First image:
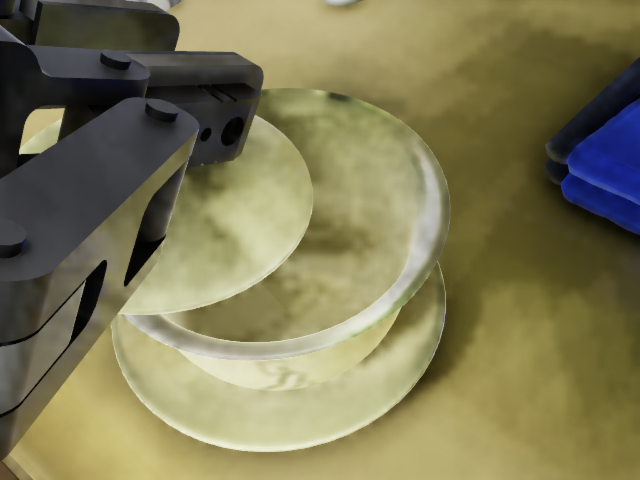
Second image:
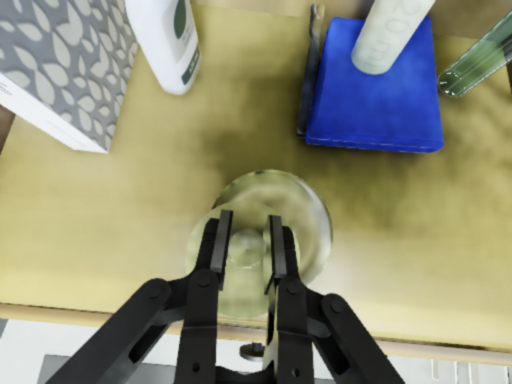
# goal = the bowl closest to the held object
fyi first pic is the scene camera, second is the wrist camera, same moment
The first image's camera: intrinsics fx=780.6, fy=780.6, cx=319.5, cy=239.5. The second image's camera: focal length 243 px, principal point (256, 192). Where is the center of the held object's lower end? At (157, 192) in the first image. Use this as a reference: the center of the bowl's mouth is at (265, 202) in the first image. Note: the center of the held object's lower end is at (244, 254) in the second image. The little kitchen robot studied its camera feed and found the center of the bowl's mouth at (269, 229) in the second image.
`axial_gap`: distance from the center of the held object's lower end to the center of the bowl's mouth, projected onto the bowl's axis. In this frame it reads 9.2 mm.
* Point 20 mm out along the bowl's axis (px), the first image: (255, 144)
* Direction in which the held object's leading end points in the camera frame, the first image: [-0.06, 0.69, 0.72]
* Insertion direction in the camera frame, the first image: [0.06, 0.64, 0.77]
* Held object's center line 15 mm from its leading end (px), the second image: (245, 251)
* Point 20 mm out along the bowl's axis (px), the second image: (272, 226)
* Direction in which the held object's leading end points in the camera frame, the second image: [-0.11, 0.37, 0.92]
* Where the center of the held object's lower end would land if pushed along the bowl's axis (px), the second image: (244, 254)
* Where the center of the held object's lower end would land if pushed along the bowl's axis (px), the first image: (165, 217)

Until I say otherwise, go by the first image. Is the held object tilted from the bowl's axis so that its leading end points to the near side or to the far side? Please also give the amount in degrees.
2° to the near side

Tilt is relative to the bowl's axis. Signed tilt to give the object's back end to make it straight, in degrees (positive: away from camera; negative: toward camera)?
-2°

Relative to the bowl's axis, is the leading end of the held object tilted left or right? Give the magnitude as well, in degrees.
8° left

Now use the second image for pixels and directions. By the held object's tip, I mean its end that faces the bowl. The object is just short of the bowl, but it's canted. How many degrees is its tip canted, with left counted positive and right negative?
+3°

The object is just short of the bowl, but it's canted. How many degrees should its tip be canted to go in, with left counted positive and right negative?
-3°
